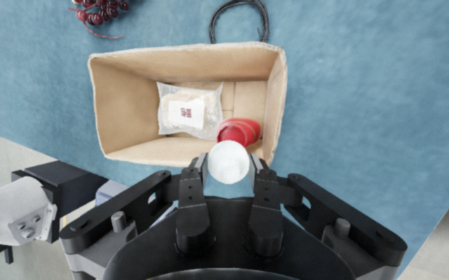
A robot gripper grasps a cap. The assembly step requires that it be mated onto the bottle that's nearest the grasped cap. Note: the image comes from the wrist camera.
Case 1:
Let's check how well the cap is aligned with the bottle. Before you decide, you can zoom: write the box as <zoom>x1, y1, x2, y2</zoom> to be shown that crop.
<zoom>170, 80, 280, 190</zoom>
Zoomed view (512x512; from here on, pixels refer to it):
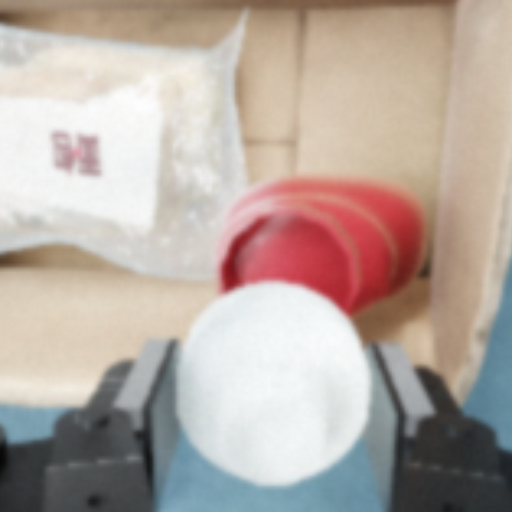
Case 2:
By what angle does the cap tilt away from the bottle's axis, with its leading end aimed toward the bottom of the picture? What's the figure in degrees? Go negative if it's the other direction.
-4
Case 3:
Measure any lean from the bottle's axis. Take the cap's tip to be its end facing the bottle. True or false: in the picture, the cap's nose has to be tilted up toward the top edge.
False
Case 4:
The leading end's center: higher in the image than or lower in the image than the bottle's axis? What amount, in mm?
17.9 mm lower
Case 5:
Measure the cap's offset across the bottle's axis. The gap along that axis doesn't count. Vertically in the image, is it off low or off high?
Low
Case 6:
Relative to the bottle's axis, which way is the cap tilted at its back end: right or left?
Right
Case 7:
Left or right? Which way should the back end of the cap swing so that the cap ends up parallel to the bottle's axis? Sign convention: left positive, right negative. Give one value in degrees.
11
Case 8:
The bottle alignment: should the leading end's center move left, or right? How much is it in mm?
0.0 mm
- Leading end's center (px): (272, 369)
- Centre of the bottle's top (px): (285, 279)
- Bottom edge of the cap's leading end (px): (272, 451)
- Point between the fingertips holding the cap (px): (272, 392)
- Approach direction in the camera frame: [0.21, -0.18, 0.96]
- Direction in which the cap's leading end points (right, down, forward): [0.02, -0.25, 0.97]
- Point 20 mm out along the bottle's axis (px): (269, 296)
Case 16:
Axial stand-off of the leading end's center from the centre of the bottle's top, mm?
Unclear when looking along the axis: roughly 9 to 28 mm. A side view would help.
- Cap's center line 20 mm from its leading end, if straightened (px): (254, 398)
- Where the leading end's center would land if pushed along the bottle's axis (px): (284, 349)
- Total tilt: 12°
